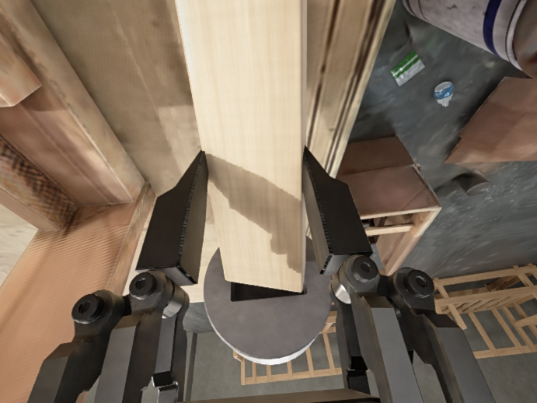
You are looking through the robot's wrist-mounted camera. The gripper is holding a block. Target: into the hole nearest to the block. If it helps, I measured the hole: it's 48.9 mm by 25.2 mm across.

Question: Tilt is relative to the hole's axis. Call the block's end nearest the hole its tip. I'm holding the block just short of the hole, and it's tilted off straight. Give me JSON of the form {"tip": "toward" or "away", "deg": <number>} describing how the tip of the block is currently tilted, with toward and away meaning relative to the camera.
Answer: {"tip": "toward", "deg": 24}
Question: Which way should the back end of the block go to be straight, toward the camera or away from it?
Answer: Toward the camera, by 24°.
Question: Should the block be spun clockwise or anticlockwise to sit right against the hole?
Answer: anticlockwise
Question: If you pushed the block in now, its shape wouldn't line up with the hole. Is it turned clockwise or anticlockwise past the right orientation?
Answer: It's turned clockwise past it.
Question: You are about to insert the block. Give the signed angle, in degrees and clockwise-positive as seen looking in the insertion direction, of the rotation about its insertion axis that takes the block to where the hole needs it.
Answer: -17°
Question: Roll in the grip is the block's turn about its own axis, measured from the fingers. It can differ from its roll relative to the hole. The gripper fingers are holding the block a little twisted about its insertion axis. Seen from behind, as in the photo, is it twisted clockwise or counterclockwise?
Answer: Clockwise
